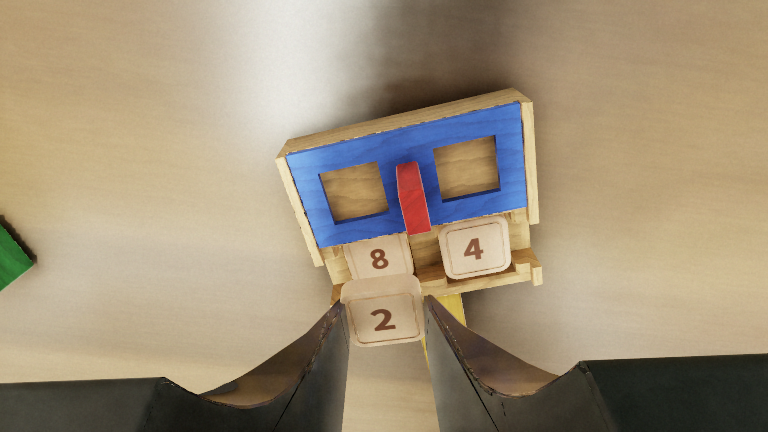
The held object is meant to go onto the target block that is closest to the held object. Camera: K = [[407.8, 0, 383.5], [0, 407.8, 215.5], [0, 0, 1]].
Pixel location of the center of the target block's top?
(378, 258)

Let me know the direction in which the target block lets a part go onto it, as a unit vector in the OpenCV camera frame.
[-0.01, -0.48, 0.88]

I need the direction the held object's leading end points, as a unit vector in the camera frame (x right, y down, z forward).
[-0.02, -0.56, 0.83]

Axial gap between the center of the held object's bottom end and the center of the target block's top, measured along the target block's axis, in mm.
32 mm

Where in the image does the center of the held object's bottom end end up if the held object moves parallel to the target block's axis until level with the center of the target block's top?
(383, 255)

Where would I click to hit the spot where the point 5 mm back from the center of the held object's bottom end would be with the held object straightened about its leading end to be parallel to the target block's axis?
(384, 313)

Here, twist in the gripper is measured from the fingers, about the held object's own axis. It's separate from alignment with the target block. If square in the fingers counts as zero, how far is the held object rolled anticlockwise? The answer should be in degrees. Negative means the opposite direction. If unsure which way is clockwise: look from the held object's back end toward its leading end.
6.7

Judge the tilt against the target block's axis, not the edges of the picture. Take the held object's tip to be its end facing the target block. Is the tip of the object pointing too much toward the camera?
Yes

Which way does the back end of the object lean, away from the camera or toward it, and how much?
Away from the camera, 5.3 degrees.

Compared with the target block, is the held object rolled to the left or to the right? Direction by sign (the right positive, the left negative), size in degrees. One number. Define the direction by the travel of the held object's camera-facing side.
3.8

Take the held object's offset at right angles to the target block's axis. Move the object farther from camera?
Yes

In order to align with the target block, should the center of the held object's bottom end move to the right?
No

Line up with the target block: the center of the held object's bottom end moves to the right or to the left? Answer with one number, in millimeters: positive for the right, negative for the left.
-2
